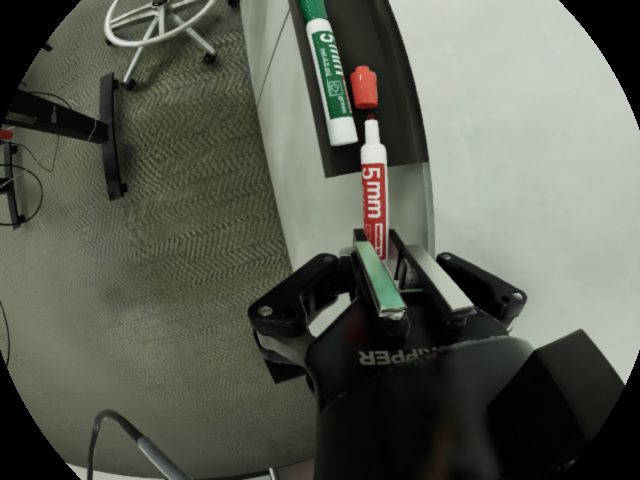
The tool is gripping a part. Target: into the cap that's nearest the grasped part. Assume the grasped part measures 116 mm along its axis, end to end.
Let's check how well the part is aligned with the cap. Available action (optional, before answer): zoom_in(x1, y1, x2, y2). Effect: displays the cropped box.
zoom_in(320, 80, 420, 180)
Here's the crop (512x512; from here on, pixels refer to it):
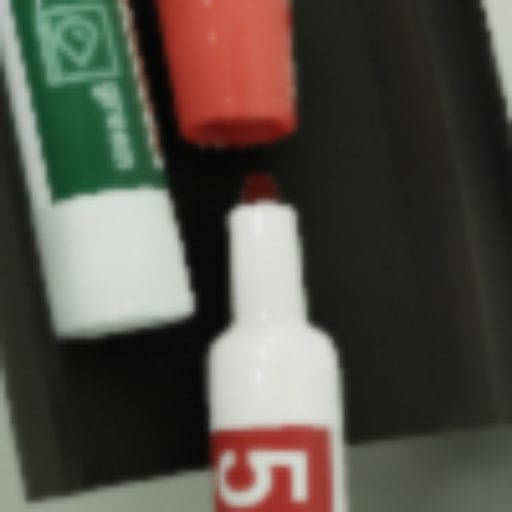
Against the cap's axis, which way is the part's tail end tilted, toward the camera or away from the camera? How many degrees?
Toward, 2 degrees
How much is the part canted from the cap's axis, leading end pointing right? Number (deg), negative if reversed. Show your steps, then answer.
Leading end at [258, 175]
30 mm back along its center line: [274, 392]
If it were straight, that would be at [276, 393]
The difference has a component of 1.8 px left
At about 7.55 px/mm, that's 1.8 / 7.55 = 0.2 mm
Its tail end leans asin(0.2 / 30) = 0° that way
Final answer: 0
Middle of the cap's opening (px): [238, 132]
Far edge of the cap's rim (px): [239, 144]
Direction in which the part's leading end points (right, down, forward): [-0.06, -0.97, -0.25]
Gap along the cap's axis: 6.8 mm
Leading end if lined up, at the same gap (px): [242, 179]
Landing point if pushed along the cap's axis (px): [253, 127]
